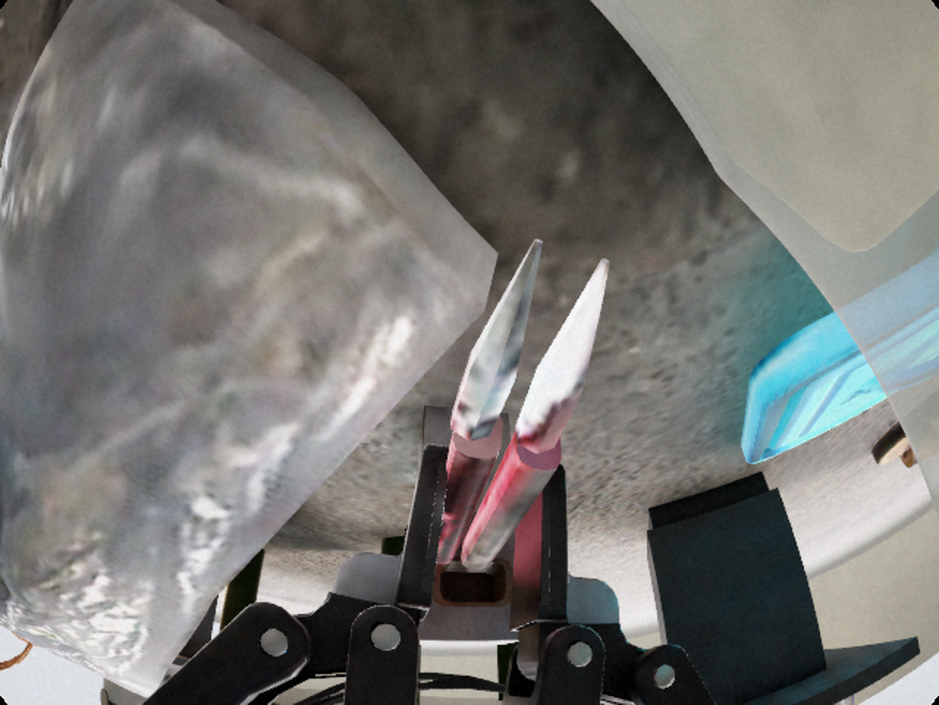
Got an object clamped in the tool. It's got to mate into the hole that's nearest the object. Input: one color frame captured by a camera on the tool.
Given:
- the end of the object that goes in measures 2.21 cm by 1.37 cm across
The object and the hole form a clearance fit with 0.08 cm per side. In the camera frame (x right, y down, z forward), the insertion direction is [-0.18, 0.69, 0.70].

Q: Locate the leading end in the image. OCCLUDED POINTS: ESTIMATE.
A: (458, 548)

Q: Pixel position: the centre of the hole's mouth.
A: (473, 581)

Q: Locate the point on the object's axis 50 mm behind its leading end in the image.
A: (494, 470)

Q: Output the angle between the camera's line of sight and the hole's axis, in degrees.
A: 16 degrees

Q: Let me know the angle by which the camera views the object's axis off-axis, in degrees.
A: 23 degrees

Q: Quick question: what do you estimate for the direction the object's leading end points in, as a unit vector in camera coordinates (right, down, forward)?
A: [-0.19, 0.75, 0.64]

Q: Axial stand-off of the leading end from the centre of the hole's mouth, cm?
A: 1.2 cm

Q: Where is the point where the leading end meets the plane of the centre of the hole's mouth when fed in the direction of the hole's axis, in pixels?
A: (453, 557)

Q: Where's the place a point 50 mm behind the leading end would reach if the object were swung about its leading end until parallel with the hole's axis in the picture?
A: (493, 487)

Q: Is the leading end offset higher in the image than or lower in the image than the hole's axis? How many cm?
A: Higher, 0.9 cm

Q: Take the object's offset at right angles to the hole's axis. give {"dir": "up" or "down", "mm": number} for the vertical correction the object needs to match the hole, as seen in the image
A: {"dir": "down", "mm": 9}

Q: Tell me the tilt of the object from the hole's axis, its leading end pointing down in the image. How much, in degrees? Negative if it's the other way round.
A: 5

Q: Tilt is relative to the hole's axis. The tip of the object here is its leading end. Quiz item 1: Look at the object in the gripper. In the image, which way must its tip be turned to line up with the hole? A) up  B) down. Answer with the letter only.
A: A

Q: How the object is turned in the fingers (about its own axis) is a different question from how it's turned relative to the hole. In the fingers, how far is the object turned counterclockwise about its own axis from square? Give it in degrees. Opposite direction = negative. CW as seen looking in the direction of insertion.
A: 0

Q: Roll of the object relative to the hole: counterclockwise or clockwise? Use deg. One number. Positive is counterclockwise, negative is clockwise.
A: -7

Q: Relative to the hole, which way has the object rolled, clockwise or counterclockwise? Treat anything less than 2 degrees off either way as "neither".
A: Clockwise
